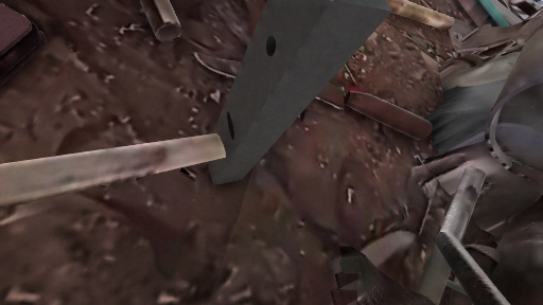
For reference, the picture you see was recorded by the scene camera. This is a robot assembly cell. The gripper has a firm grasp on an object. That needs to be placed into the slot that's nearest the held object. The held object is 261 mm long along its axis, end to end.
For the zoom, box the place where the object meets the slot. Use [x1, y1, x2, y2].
[140, 70, 290, 220]
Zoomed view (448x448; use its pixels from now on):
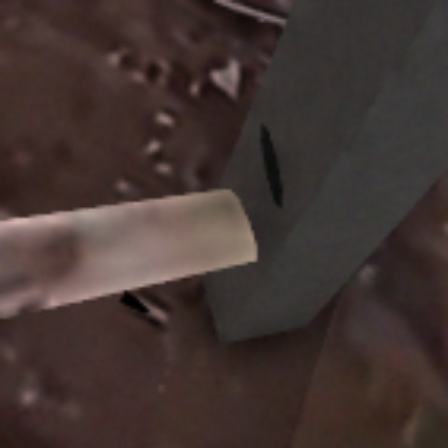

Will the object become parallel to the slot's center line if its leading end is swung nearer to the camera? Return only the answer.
Yes

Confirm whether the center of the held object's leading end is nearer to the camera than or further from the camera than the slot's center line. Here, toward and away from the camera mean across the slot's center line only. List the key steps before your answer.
Leading end at [242, 224], slot at [271, 166]
Gap along the axis ≈ 8.7 mm
Pushed straight in, it lands at [288, 218]
Its miss has a component of 10.5 px nearer to the camera
Scale that way ≈ 1.91 px/mm
Offset = 10.5 / 1.91 = 5.5 mm
So: Nearer
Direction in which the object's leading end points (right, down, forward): [0.68, -0.17, 0.71]
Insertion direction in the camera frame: [0.87, -0.14, 0.47]
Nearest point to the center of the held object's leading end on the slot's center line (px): [225, 170]
